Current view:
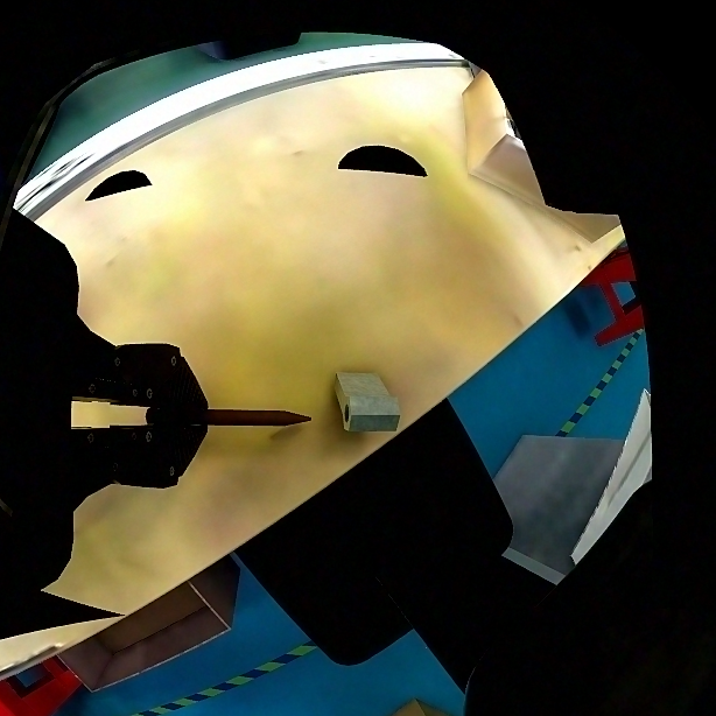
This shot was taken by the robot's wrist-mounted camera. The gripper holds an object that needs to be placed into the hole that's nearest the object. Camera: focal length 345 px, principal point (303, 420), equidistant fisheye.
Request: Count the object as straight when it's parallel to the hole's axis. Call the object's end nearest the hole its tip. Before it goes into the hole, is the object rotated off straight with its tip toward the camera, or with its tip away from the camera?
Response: It's rotated with its tip away from the camera.
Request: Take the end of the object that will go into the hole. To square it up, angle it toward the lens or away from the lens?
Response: Toward the lens
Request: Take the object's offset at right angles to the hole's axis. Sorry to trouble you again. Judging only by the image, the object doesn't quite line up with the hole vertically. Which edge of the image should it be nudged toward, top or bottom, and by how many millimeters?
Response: Top, 4 mm
